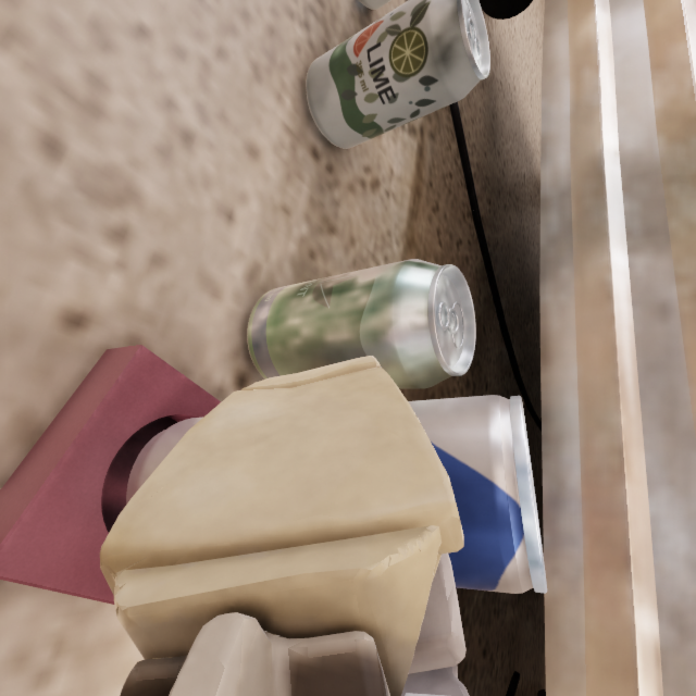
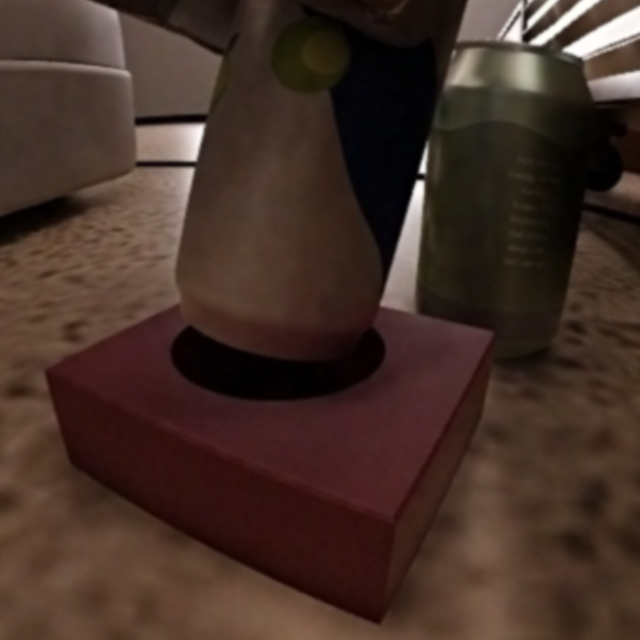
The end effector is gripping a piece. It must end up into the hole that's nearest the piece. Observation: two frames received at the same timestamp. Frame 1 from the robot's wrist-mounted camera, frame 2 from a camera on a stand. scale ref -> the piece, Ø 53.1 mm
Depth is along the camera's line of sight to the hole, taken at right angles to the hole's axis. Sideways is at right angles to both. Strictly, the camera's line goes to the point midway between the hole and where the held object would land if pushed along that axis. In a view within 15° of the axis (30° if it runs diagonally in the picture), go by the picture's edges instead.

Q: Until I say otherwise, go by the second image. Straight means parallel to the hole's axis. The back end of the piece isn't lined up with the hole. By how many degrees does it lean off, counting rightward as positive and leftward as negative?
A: +13°
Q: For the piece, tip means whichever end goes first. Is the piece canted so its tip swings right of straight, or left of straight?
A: Left
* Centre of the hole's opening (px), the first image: (174, 483)
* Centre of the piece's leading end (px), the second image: (268, 323)
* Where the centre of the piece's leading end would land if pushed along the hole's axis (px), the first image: (169, 483)
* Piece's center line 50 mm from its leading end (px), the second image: (315, 134)
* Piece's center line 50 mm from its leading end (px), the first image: (280, 485)
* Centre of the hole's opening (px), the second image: (278, 342)
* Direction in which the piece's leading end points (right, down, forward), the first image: [-0.91, 0.13, 0.38]
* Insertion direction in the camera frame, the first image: [-0.81, 0.06, 0.59]
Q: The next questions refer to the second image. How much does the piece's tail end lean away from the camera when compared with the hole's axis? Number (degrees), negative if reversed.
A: 4
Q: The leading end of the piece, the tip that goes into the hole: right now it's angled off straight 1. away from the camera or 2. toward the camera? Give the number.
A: 2
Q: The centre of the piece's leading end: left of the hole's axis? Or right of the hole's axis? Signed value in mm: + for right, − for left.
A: -2.3
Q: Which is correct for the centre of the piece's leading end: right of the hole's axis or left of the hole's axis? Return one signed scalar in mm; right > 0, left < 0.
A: -2.3
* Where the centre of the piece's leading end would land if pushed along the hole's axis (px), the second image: (269, 341)
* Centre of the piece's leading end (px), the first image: (176, 484)
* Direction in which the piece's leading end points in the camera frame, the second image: [-0.26, 0.91, 0.31]
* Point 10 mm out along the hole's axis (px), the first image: (188, 486)
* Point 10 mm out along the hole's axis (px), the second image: (277, 307)
